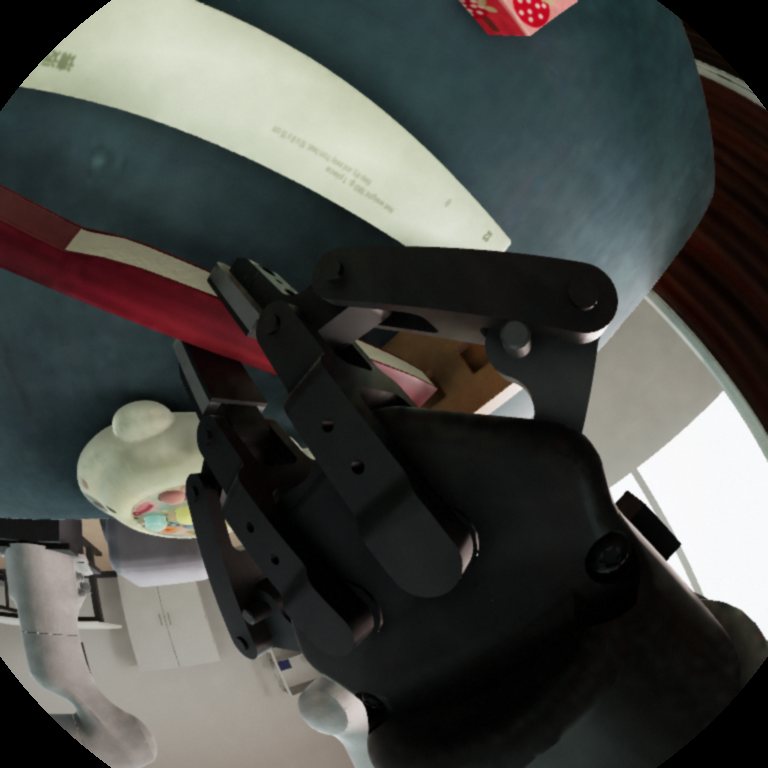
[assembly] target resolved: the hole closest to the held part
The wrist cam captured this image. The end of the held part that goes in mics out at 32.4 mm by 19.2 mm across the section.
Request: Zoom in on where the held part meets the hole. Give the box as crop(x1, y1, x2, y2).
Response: crop(370, 360, 470, 460)
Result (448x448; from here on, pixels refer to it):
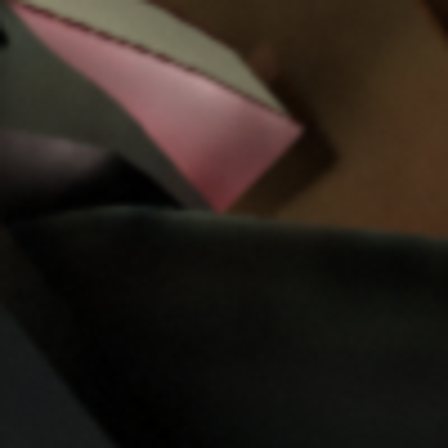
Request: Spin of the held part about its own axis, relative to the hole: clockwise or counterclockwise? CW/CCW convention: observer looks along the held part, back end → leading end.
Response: counterclockwise
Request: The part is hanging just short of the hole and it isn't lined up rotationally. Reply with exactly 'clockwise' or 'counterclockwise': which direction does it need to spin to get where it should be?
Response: clockwise
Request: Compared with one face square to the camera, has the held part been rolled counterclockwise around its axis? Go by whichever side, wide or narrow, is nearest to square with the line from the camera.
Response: no
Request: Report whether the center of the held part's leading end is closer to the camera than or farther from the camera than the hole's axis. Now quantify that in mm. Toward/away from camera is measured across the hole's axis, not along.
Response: 2.7 mm closer
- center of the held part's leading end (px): (192, 164)
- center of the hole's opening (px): (211, 173)
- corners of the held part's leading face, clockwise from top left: (231, 44), (306, 131), (151, 284), (85, 193)
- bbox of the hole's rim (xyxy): [91, 41, 342, 305]
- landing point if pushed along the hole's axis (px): (225, 178)
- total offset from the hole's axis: 2.7 mm
